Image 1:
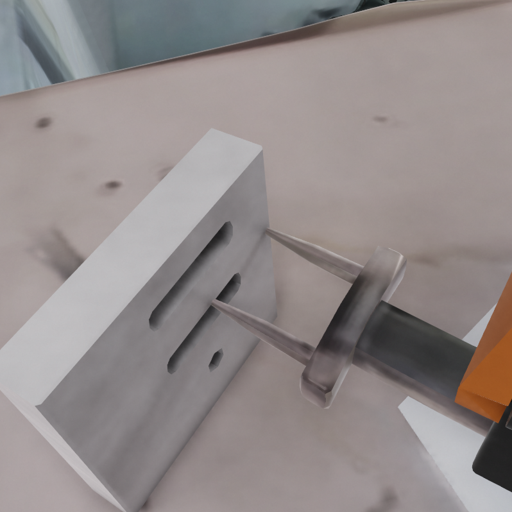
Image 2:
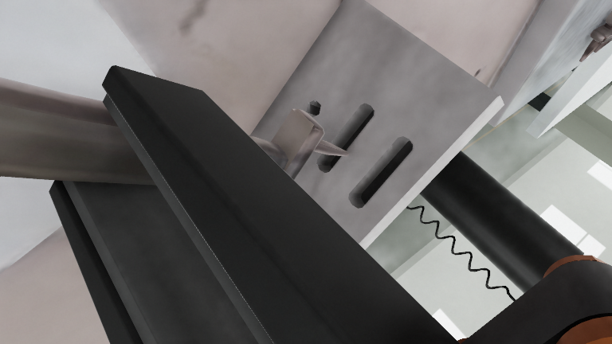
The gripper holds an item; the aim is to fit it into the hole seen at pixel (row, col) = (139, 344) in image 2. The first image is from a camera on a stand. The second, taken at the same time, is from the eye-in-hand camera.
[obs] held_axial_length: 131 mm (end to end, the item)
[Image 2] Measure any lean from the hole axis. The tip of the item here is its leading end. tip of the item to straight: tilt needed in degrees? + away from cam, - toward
+4°

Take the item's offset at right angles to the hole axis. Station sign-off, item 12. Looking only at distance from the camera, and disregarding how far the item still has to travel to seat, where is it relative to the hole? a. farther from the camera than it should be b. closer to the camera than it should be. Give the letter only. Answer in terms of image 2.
a

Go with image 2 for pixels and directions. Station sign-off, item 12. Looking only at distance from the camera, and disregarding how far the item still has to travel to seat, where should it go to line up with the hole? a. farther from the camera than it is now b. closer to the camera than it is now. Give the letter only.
b

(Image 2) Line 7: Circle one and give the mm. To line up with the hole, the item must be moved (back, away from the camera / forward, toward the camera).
Forward, toward the camera, 4.4 mm

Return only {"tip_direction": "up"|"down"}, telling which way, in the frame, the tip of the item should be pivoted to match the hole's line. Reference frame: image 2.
{"tip_direction": "up"}

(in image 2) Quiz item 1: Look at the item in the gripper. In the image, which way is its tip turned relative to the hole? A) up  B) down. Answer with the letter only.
B

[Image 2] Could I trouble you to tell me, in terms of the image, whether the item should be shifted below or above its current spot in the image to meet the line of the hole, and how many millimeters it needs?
Above, 15.5 mm

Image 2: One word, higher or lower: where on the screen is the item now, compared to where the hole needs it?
lower
